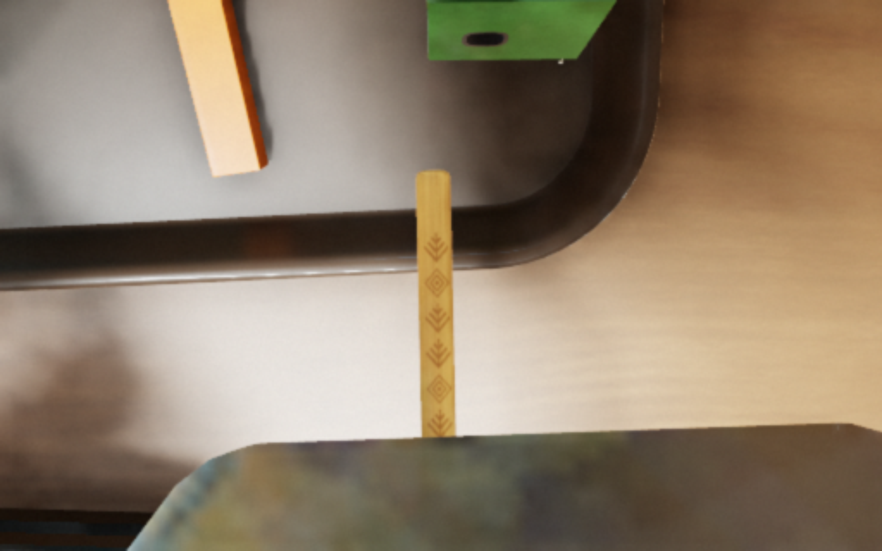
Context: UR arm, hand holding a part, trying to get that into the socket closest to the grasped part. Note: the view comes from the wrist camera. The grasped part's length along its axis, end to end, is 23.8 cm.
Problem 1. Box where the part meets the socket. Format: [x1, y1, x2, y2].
[150, 0, 590, 440]
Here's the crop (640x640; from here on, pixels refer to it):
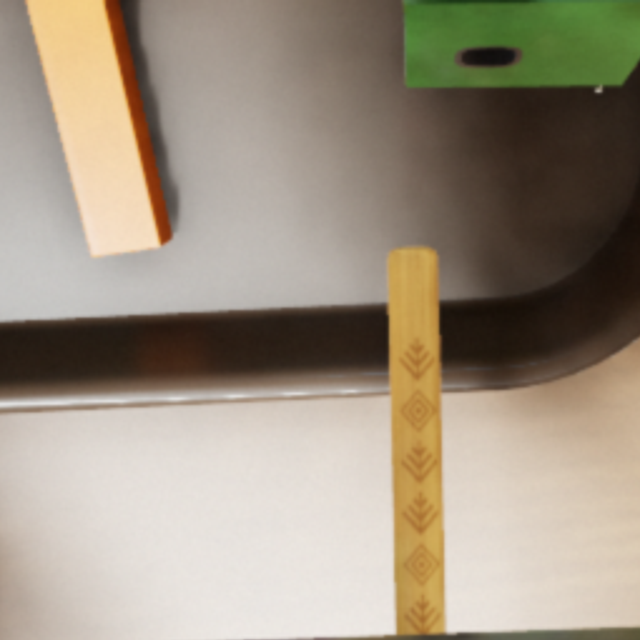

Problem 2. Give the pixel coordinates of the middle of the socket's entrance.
(488, 57)

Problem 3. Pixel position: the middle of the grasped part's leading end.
(412, 249)

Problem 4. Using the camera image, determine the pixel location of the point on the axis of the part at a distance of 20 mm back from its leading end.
(415, 393)

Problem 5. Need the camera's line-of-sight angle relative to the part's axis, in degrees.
82

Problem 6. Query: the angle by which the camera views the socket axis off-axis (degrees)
72

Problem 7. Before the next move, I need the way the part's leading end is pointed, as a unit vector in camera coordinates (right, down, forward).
[-0.02, -1.00, 0.00]

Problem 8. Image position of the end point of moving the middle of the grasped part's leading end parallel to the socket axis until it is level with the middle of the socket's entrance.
(409, 49)

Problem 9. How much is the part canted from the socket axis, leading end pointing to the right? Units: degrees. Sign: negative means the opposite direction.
-1

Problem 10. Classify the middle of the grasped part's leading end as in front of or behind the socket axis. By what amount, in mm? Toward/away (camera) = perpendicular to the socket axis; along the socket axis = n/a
4.1 mm in front

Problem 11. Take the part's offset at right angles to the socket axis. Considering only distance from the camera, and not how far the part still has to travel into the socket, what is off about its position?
It is too close to the camera

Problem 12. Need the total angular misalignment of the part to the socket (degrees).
1

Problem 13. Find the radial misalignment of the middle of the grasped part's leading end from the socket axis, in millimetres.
11.7
